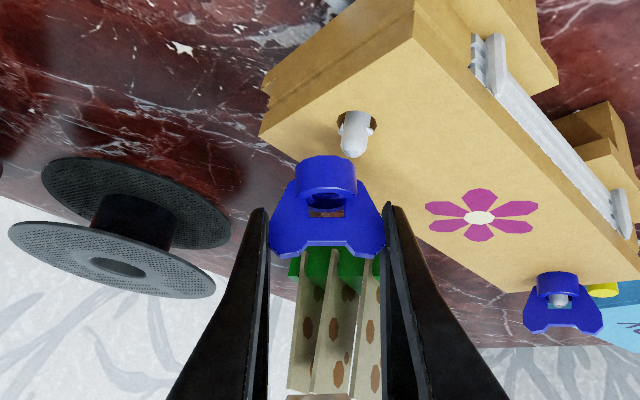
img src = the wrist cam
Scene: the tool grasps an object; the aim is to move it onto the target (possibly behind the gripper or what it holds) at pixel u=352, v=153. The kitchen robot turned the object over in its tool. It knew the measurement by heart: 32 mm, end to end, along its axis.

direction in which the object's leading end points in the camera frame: [-0.01, -0.92, 0.40]
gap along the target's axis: 5.6 mm
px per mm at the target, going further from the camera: 1.7

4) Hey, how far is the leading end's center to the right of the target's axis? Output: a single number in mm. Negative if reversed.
-8.4

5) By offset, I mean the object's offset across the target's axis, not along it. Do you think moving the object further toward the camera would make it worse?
No

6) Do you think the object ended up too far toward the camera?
No

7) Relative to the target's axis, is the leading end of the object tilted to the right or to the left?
left
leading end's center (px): [325, 169]

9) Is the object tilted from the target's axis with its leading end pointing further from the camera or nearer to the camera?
nearer
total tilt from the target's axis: 11°
